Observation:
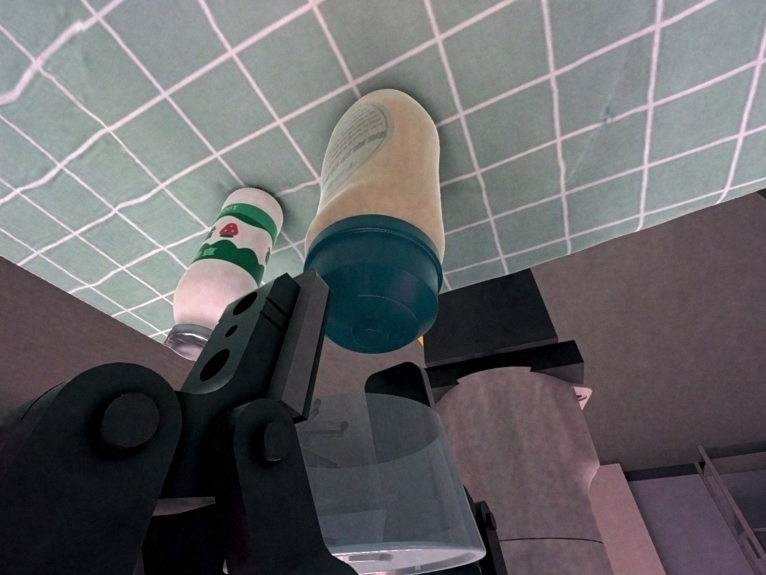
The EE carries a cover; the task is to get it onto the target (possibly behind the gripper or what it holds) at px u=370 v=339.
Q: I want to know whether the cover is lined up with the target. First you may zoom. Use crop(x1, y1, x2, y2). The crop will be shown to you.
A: crop(180, 175, 580, 575)
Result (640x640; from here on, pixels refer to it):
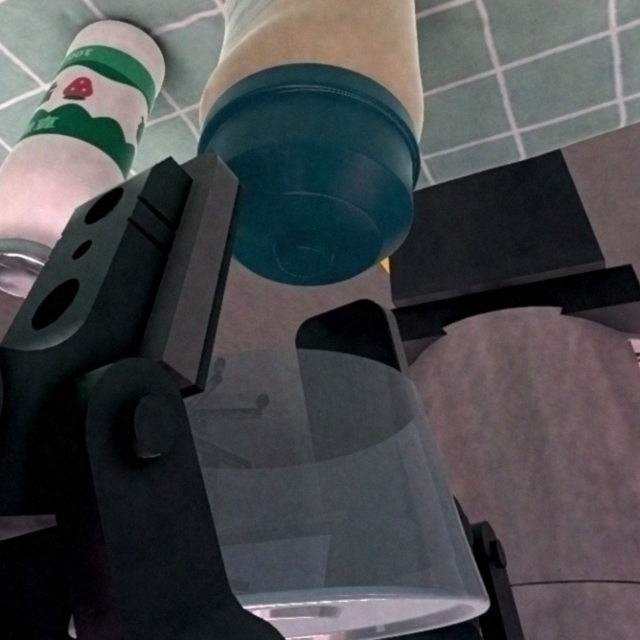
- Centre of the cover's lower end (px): (269, 420)
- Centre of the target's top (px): (304, 263)
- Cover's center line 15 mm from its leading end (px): (271, 530)
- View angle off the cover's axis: 70°
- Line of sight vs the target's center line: 56°
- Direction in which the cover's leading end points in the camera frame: [-0.08, -0.72, 0.69]
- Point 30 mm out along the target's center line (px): (297, 428)
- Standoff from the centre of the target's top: 27.9 mm
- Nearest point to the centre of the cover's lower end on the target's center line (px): (298, 414)
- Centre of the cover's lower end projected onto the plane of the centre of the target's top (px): (281, 270)
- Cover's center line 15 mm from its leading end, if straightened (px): (261, 530)
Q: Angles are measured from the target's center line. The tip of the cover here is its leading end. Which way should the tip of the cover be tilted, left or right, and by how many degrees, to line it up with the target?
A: Right, 5 degrees
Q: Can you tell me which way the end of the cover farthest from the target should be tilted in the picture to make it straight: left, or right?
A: Left
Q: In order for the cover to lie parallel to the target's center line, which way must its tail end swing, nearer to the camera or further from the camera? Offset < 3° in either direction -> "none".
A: none
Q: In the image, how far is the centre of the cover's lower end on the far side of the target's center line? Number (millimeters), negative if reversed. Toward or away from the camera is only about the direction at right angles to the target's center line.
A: +2.7
